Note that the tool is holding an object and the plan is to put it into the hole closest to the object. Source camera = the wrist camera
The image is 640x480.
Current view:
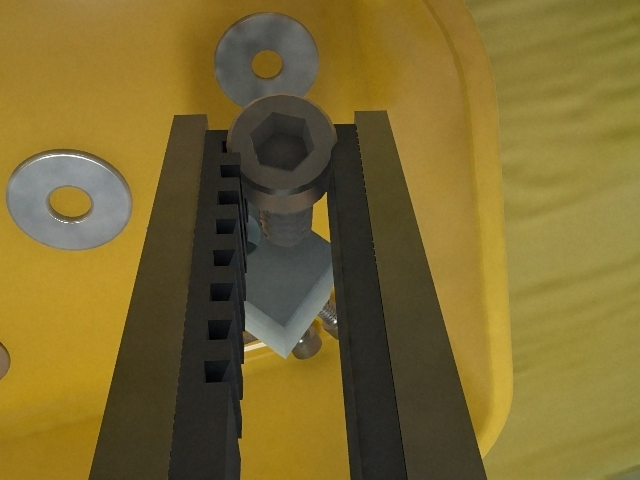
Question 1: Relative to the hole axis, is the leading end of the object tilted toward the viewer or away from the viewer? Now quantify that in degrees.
0°
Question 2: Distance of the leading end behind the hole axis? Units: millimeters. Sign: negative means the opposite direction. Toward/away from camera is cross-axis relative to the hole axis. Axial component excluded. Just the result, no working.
-5
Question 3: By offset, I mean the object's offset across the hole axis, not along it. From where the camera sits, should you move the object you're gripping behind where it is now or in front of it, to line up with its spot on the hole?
Behind
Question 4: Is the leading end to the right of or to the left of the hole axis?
right
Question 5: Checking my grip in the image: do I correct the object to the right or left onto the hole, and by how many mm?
Left, 8 mm
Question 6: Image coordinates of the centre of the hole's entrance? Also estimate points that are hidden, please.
(236, 234)
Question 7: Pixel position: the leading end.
(286, 222)
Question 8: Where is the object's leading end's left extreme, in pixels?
(261, 226)
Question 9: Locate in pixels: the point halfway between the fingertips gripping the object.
(282, 162)
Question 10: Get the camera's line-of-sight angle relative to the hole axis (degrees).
17°
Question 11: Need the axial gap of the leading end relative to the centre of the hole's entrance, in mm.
17 mm
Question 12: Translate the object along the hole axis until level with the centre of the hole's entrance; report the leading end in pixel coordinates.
(286, 254)
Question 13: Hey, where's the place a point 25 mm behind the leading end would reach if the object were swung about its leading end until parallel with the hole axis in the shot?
(286, 153)
